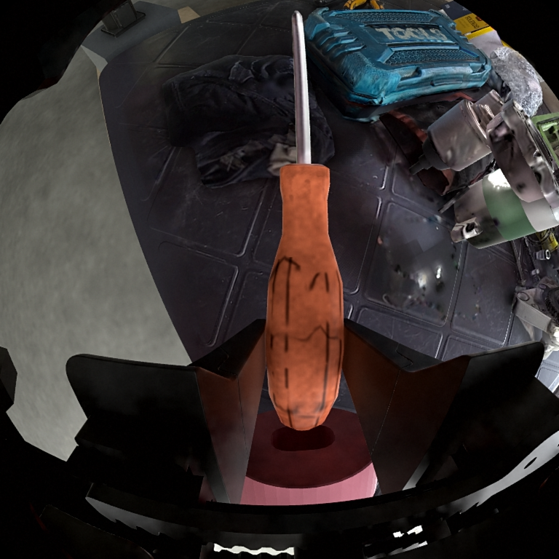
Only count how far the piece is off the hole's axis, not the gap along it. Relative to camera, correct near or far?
Far
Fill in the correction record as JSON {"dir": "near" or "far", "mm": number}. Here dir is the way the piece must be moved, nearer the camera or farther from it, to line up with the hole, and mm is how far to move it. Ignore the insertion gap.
{"dir": "far", "mm": 9}
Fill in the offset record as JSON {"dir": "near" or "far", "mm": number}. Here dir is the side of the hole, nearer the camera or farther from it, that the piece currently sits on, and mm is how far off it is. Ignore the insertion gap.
{"dir": "near", "mm": 9}
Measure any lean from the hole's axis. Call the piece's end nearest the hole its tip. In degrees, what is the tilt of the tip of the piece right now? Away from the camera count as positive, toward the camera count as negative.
+8°
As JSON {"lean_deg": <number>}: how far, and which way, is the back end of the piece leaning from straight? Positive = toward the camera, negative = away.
{"lean_deg": 8}
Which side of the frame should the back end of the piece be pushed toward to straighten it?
Left
